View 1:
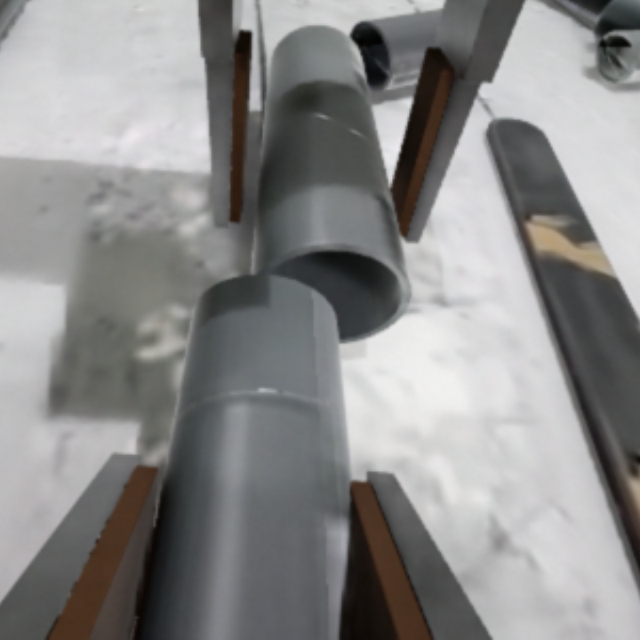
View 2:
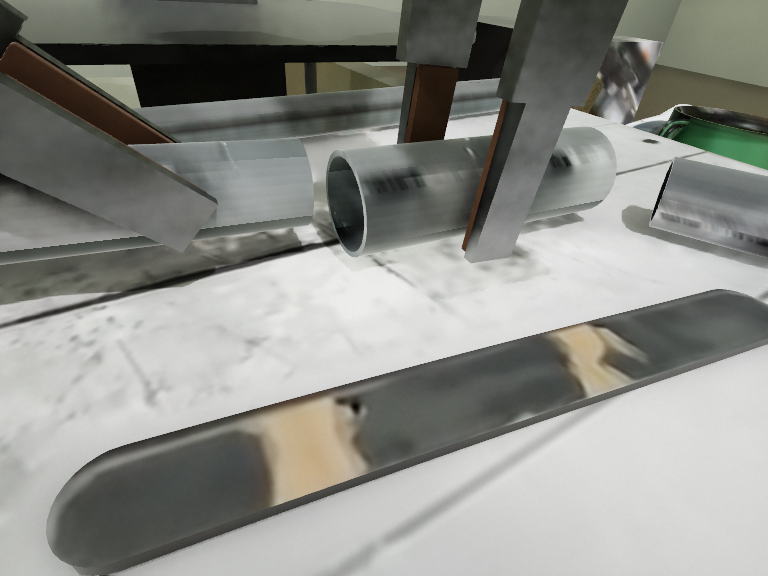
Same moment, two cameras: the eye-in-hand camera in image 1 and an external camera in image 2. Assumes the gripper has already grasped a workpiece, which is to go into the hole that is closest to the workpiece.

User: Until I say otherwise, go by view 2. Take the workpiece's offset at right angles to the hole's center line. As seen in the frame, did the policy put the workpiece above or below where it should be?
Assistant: Above
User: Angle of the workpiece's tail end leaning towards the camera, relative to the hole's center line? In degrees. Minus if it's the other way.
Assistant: 1
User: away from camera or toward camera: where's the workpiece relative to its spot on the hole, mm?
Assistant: away from camera, 10.3 mm
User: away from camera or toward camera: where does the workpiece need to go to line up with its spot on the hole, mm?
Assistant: toward camera, 10.3 mm
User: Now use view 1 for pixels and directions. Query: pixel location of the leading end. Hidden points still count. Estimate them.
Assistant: (264, 324)
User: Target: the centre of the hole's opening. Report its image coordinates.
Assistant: (329, 297)
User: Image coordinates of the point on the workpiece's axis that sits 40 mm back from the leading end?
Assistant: (245, 581)
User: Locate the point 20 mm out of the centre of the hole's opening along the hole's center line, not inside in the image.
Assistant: (334, 388)
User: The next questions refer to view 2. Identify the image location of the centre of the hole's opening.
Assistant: (345, 205)
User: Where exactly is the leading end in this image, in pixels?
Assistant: (300, 183)
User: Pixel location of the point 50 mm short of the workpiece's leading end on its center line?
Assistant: (119, 197)
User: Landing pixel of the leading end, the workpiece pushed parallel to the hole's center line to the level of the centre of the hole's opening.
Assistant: (330, 178)
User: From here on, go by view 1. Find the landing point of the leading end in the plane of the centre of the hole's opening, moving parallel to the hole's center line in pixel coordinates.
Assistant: (266, 282)
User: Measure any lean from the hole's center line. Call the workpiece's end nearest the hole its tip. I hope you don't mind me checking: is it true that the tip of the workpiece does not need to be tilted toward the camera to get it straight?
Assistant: No
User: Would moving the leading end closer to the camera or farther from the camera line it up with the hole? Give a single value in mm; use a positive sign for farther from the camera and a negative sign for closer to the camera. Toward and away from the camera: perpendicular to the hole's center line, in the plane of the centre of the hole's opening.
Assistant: 4.8
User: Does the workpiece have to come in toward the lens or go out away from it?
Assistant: out
